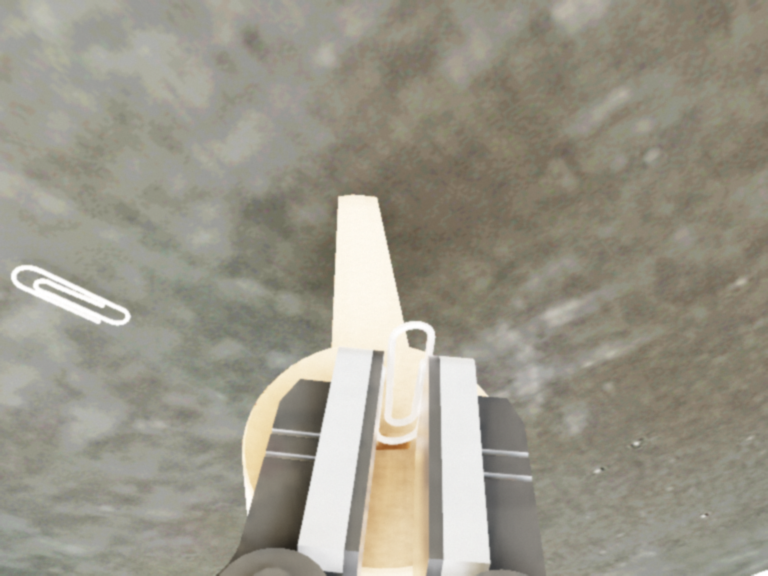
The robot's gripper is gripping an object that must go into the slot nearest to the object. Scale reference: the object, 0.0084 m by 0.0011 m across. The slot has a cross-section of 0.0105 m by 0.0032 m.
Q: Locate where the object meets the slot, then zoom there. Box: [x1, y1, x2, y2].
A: [320, 330, 490, 500]
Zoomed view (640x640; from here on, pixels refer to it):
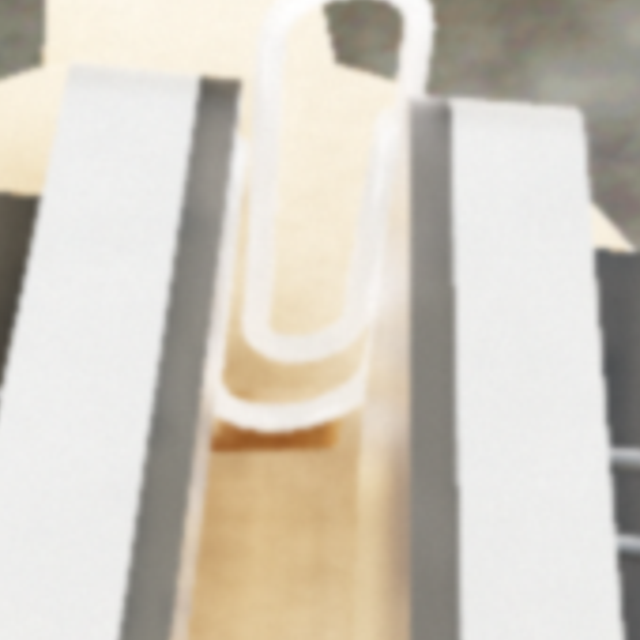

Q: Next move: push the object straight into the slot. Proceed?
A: Not yet. Twist the object 5° clockwise, as seen from its rear end. Shift the object 2.8 mm to the left. Then guide it straight in.

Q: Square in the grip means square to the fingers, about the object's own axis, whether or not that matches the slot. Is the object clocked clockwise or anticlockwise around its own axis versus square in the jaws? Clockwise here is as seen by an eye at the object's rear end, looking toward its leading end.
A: Anticlockwise

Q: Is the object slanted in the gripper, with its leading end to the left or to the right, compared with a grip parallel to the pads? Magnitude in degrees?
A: 0°

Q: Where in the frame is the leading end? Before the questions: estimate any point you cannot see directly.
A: (287, 424)

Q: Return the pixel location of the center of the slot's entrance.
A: (222, 420)

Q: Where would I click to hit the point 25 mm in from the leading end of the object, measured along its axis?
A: (330, 47)

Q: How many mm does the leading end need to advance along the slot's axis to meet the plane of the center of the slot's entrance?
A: 0.8 mm

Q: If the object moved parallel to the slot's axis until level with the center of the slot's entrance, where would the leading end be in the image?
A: (285, 435)

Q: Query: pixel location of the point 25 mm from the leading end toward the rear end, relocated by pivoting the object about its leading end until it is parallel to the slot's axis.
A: (344, 45)
